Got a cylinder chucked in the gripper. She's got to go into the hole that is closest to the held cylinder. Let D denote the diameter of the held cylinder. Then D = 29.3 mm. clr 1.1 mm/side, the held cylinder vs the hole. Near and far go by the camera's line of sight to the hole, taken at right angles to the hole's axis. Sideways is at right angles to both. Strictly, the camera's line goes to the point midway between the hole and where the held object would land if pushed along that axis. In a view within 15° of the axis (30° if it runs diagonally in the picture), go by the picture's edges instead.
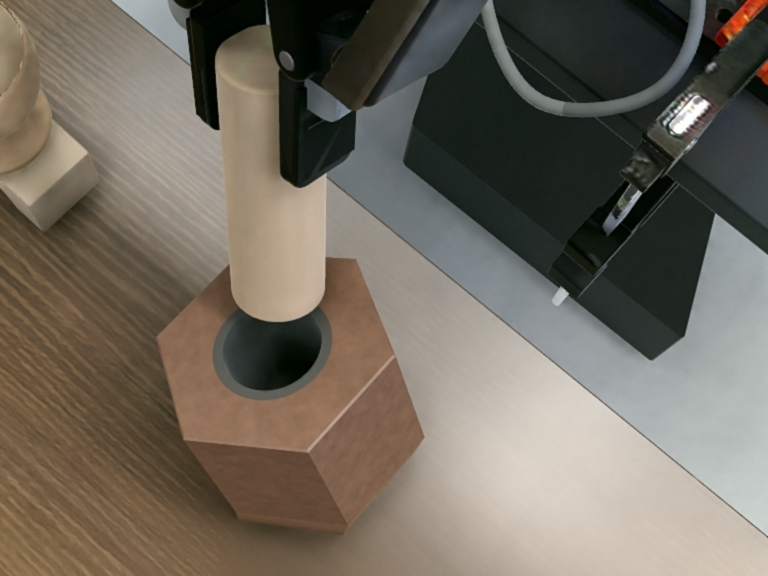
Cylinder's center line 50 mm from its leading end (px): (274, 170)

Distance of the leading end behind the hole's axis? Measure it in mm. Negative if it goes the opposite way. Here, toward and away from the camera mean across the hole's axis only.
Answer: 15.7

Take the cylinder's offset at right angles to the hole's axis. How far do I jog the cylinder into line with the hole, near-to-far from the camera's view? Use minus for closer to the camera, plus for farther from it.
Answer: -15.7 mm
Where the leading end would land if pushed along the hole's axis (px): (281, 295)
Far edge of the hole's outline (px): (254, 308)
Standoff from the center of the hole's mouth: 4.1 mm

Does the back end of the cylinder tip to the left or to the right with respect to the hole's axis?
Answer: Right

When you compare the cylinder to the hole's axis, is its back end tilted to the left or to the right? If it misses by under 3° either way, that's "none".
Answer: Right
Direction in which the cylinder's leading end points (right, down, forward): [-0.04, 0.67, 0.74]
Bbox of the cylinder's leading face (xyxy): [231, 254, 324, 323]
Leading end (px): (278, 288)

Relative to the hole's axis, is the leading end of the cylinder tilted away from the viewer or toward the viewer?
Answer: Toward

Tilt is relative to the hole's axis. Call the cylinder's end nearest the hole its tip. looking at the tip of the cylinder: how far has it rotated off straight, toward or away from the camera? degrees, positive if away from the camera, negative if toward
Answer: -2°
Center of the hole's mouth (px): (272, 345)
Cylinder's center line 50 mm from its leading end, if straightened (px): (232, 191)
